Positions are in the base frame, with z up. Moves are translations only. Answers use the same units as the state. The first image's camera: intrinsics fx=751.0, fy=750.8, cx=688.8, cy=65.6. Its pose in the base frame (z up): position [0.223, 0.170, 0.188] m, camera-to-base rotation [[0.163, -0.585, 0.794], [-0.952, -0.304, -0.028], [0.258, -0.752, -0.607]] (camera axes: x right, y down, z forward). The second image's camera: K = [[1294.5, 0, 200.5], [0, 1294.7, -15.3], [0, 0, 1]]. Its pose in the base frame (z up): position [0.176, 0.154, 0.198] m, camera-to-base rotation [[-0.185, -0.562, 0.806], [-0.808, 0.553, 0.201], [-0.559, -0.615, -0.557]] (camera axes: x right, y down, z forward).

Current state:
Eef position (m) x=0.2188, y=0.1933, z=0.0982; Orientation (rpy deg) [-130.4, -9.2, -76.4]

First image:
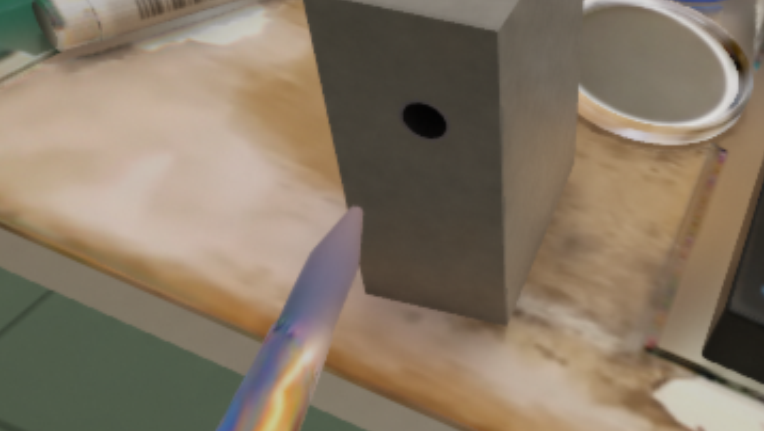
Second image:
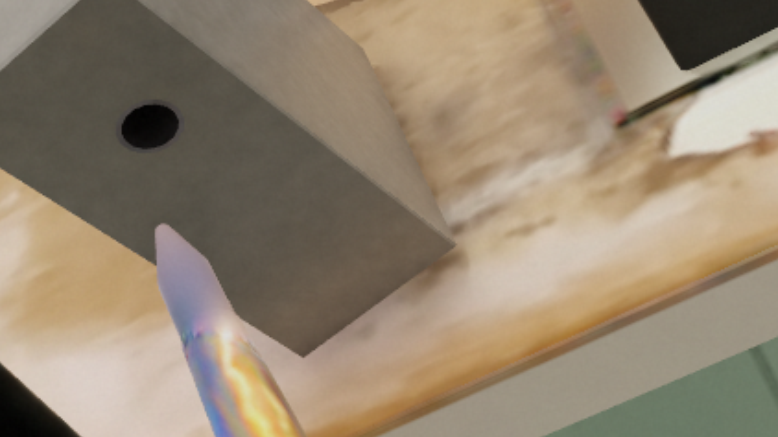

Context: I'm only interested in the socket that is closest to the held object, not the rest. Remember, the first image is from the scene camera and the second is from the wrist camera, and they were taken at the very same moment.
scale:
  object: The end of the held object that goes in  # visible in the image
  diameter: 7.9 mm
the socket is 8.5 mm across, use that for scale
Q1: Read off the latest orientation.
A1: [-130.4, -9.2, -76.4]
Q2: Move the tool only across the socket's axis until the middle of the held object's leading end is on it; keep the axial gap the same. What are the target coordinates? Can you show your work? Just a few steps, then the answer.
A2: Now at x=0.2188, y=0.1933, z=0.0982
Move by x=0.0000, y=0.0020, z=-0.0074
x: 0.2188 + 0.0000 = 0.2188
y: 0.1933 + 0.0020 = 0.1953
z: 0.0982 - 0.0074 = 0.0908
Answer: x=0.2188, y=0.1953, z=0.0908
